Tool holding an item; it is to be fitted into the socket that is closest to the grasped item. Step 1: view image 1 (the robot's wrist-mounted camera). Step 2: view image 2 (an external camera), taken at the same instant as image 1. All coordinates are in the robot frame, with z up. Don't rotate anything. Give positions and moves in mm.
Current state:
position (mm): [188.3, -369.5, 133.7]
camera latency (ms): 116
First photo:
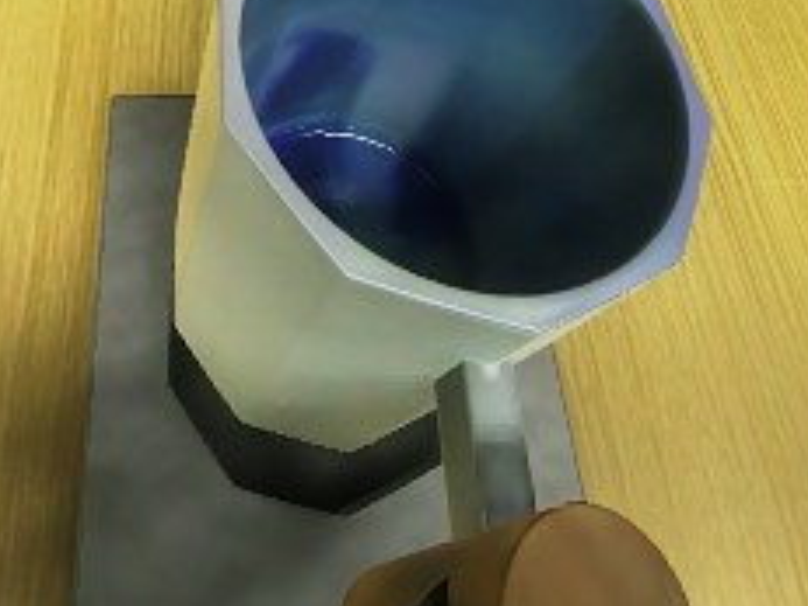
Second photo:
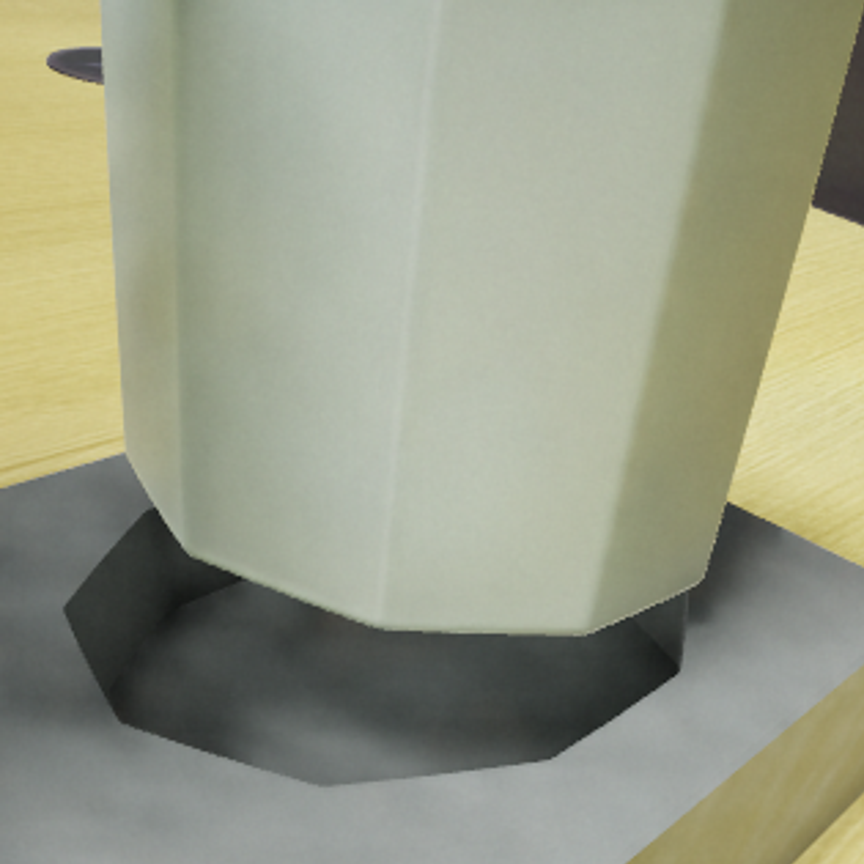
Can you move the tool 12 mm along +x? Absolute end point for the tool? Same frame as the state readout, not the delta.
[200.3, -369.5, 133.7]
